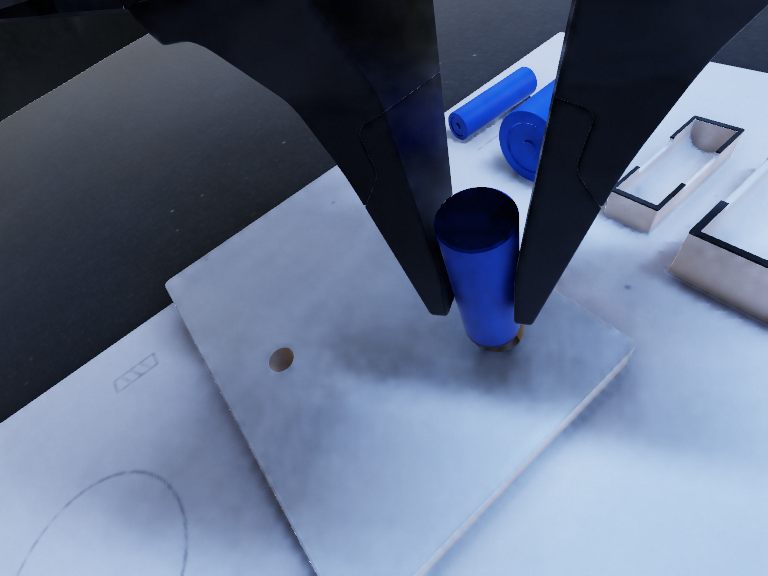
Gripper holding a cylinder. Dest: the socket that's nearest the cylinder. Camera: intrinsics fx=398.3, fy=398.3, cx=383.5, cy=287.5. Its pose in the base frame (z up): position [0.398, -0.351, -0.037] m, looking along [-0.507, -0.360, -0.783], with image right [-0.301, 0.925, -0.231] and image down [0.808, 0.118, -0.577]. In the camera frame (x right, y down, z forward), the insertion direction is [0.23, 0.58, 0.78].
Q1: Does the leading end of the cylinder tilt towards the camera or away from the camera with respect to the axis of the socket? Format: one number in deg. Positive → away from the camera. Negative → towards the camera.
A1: 7
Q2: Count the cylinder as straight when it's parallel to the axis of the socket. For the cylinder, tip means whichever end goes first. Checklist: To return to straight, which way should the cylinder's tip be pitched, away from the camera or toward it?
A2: The tip should be pitched 7° toward the camera.
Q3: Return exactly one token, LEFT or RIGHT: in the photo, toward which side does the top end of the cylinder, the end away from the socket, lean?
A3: LEFT
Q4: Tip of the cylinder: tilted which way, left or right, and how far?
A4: 2° to the right
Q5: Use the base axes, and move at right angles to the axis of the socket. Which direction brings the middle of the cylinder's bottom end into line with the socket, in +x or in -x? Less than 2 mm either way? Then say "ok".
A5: -x
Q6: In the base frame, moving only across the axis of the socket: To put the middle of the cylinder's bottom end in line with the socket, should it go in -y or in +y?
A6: +y
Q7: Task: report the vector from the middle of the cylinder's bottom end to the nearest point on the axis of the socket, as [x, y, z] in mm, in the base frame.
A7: [-3.6, 0.6, 0.0]
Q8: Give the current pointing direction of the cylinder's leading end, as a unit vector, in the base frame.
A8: [-0.12, 0.02, -0.99]
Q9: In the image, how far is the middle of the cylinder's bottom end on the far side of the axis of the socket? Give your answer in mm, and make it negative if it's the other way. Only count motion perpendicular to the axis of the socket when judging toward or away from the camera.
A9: -3.4
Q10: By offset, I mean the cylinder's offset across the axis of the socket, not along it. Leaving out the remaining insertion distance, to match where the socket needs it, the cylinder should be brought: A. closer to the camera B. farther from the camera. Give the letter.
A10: B
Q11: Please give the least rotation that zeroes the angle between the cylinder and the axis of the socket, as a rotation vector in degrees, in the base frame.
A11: [-1, -7, 0]
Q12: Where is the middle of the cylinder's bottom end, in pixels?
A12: (491, 323)
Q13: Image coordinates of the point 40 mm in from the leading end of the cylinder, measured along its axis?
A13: (480, 247)
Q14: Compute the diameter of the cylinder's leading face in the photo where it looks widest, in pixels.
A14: 56 px
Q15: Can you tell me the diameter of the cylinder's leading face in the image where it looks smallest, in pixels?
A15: 50 px
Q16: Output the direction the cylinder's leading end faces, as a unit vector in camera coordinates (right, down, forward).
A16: [0.28, 0.48, 0.83]
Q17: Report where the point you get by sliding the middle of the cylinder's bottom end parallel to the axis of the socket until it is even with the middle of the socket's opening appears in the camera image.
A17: (491, 337)
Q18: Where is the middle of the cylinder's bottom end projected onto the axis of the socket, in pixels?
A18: (495, 313)
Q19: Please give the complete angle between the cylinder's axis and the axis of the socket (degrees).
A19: 7°
